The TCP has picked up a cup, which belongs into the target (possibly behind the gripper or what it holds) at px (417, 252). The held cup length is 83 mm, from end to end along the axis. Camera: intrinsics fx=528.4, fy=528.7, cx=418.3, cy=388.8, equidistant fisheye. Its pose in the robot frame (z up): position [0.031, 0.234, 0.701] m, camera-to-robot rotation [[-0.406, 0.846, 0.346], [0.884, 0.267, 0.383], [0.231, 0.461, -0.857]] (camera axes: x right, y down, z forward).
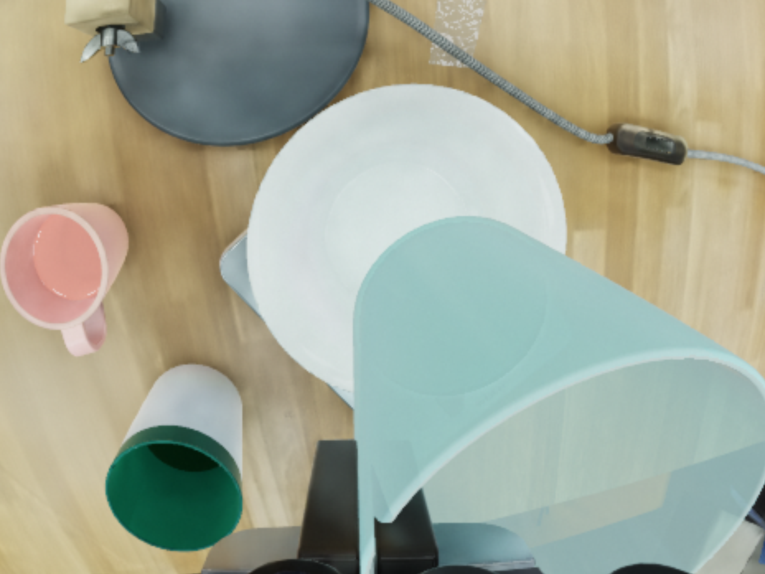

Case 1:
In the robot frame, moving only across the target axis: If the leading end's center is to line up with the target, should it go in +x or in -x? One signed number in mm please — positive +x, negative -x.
1.8
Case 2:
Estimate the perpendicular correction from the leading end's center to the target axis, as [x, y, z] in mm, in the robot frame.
[1.8, 16.7, 0.0]
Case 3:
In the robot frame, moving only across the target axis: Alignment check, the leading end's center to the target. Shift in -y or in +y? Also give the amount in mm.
16.7 mm +y
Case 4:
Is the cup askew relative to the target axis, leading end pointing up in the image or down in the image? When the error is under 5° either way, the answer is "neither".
up
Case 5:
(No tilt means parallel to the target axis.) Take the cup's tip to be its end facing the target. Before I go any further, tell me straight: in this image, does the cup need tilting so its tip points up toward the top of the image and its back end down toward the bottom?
No
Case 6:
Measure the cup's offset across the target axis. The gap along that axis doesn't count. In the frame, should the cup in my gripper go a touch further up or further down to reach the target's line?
down
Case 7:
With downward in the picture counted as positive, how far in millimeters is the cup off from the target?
-8.7 mm
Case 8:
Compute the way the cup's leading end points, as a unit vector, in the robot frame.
[-0.12, -0.05, -0.99]
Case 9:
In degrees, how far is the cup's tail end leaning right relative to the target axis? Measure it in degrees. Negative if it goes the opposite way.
0
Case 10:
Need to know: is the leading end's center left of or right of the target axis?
left
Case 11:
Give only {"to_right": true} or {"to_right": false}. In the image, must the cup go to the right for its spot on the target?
{"to_right": true}
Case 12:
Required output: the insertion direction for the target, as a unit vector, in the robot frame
[0.00, 0.00, -1.00]
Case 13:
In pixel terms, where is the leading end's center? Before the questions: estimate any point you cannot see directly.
(455, 313)
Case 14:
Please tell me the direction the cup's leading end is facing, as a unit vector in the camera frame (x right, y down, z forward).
[-0.23, -0.57, 0.79]
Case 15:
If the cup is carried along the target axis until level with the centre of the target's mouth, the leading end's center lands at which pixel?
(386, 236)
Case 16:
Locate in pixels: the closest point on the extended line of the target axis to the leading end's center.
(501, 337)
